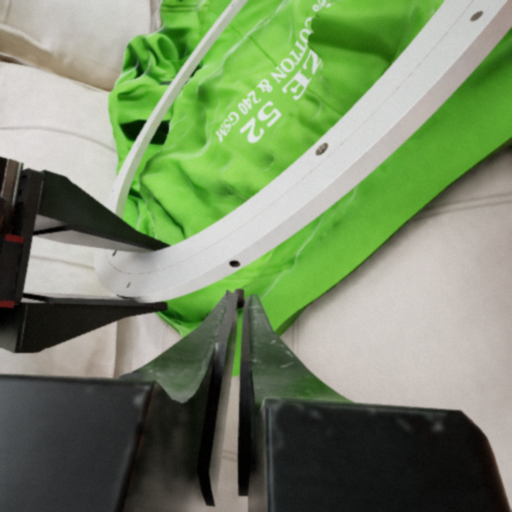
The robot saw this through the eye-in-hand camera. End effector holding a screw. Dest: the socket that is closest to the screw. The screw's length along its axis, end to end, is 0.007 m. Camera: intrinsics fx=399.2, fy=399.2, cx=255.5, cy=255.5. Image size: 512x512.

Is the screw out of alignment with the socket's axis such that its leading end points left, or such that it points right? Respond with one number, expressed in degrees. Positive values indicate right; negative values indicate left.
-3

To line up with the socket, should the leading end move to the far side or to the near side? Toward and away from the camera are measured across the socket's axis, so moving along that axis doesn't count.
near side

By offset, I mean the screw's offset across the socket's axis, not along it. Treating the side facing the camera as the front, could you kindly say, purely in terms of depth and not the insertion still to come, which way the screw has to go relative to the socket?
Toward the front

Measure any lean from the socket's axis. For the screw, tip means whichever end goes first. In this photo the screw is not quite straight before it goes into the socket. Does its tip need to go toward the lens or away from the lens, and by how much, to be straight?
Toward the lens, 11°

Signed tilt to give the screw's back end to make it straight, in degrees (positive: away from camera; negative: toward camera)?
+11°

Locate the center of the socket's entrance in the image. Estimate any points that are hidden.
x=234, y=263

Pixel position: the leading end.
x=239, y=292

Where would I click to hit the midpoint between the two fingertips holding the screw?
x=240, y=290

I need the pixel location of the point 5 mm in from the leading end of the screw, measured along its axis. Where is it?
x=239, y=301

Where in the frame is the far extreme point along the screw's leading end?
x=238, y=295

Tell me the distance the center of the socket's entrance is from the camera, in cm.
15.9 cm

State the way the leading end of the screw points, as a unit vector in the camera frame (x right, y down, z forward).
[-0.02, -0.63, 0.77]

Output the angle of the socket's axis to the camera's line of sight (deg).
52

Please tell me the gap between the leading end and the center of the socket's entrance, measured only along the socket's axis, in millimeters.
9.1

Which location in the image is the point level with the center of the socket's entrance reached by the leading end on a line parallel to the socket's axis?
x=241, y=273
